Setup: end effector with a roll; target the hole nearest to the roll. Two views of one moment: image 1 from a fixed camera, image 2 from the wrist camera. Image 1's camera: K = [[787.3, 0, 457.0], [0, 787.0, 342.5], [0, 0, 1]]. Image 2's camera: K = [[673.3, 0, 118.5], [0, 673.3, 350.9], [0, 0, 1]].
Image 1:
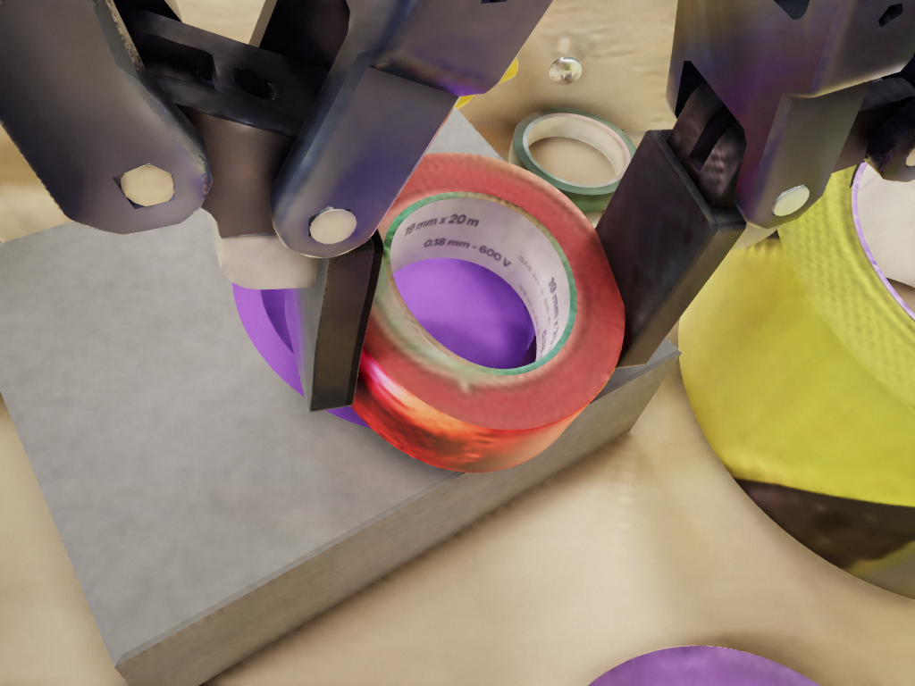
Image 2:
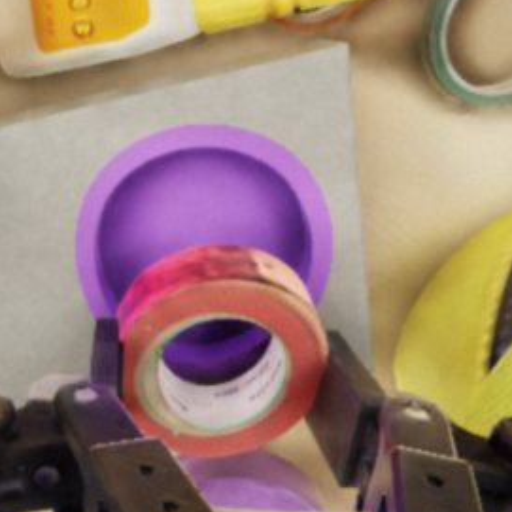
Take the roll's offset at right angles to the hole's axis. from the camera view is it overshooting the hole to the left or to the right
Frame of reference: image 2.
to the right
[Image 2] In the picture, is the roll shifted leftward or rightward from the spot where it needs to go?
It's shifted rightward.
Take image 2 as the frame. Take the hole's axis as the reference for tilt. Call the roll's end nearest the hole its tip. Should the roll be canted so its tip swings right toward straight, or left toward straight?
Right
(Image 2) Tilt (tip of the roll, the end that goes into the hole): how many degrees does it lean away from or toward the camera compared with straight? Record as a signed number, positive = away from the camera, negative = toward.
-9°
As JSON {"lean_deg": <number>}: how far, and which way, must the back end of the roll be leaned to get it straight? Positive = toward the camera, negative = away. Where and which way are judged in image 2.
{"lean_deg": 9}
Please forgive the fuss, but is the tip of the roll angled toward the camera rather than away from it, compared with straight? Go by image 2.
Yes
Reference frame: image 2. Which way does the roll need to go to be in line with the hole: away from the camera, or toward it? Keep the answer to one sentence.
It needs to go toward the camera.
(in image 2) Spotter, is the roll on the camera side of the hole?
No
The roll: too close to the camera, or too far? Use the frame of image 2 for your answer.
Too far
